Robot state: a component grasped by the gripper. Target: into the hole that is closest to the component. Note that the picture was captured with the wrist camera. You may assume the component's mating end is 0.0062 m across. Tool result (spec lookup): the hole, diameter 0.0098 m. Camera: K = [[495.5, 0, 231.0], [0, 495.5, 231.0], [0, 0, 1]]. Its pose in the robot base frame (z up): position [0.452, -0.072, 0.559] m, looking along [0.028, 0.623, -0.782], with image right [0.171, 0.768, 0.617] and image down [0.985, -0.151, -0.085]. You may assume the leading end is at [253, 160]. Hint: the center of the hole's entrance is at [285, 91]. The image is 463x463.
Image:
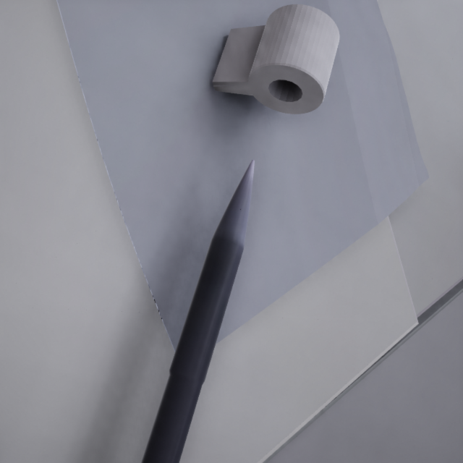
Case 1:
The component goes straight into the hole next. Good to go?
No. Move the component 3.1 mm right and 3.8 mm towards the camera. Then guide it straight in.
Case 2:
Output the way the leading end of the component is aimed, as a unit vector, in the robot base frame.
[-0.84, 0.55, -0.01]
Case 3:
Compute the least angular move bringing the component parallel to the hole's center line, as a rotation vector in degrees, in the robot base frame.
[0, 0, 0]
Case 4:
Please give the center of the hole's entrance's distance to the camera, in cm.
14.8 cm
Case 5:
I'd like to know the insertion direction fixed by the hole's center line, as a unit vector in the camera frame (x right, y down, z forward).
[0.27, -0.91, 0.32]
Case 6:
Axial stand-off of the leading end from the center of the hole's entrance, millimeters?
22.0 mm
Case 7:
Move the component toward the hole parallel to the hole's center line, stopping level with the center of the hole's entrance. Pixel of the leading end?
[272, 95]
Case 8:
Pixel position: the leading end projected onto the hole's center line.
[265, 157]
